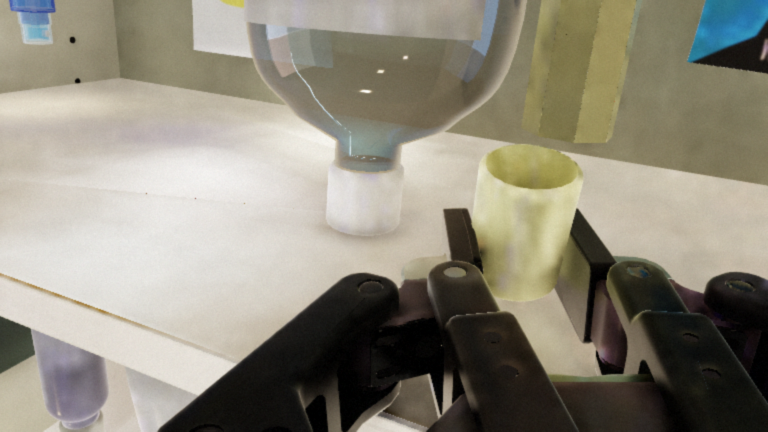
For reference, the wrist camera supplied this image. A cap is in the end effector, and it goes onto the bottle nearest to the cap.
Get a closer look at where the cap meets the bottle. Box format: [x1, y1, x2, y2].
[420, 50, 740, 370]
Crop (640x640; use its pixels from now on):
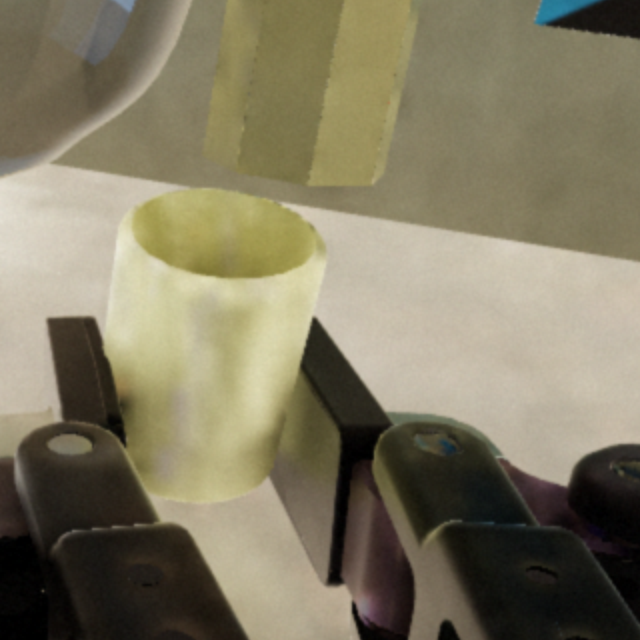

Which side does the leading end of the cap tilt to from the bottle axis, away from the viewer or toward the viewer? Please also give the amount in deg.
14° toward
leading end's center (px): (222, 231)
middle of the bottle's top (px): (292, 165)
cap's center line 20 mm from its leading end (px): (201, 364)
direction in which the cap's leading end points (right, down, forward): [-0.01, -0.82, -0.57]
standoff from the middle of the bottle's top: 9.0 mm
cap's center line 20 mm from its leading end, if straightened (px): (196, 381)
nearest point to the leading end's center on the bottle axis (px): (278, 238)
